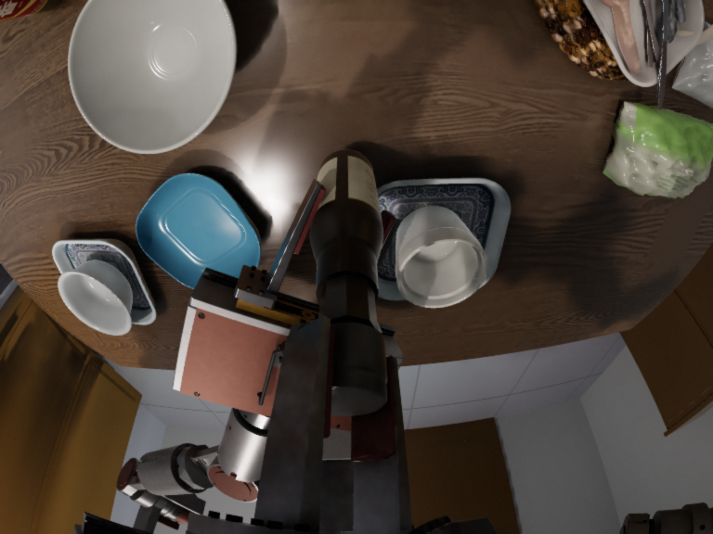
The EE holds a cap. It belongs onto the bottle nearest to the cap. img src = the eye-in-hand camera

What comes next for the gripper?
Tilt the cap's back end 3 degrees toward the camera, pivoting on its leading end. Then push it straight on.
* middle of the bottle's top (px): (347, 334)
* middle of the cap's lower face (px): (347, 343)
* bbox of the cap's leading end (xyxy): [310, 322, 385, 362]
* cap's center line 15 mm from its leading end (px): (347, 375)
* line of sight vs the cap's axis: 58 degrees
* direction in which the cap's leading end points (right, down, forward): [0.00, -0.70, 0.71]
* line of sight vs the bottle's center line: 53 degrees

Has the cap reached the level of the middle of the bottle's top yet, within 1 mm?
no
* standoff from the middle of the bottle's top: 5.3 mm
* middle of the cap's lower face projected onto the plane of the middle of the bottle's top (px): (347, 333)
